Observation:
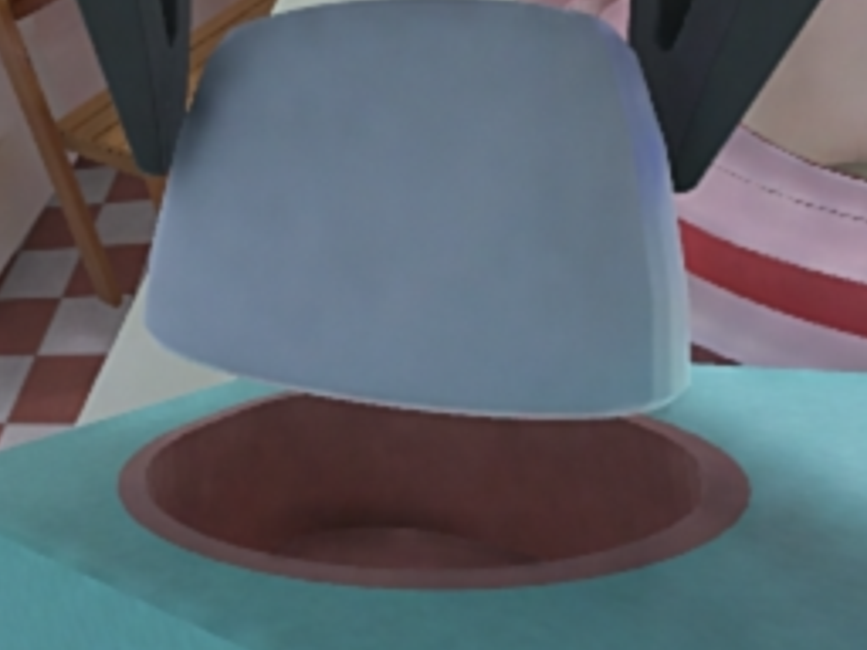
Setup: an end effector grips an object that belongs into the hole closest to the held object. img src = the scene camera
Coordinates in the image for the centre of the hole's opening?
(394,447)

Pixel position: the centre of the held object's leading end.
(386,347)

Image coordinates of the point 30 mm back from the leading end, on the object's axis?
(399,113)

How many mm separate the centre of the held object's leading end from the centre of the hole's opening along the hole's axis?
12.7 mm

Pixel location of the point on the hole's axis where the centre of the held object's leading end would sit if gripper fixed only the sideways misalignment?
(381,348)

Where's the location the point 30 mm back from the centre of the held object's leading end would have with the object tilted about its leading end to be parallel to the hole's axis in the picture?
(357,115)

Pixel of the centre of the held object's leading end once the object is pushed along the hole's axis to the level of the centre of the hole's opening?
(398,448)

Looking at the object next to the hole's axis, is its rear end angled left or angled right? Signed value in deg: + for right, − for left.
10
